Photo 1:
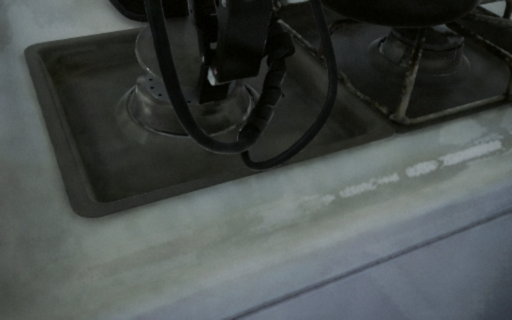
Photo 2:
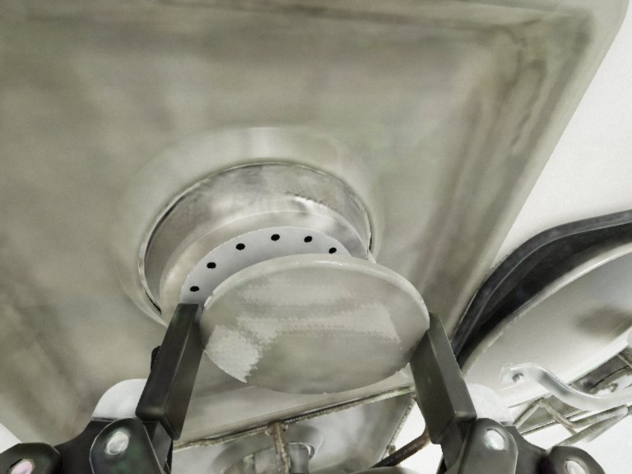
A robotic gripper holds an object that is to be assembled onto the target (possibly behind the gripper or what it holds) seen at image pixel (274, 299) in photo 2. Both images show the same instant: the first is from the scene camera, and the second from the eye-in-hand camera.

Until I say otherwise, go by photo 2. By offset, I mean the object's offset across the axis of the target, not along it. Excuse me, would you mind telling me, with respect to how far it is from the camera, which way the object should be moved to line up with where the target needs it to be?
Nearer the camera
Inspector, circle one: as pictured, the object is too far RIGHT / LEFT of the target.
Right
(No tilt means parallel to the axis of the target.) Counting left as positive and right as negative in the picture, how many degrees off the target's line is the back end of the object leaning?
15°
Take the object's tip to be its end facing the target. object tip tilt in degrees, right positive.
15
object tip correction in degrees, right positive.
-15
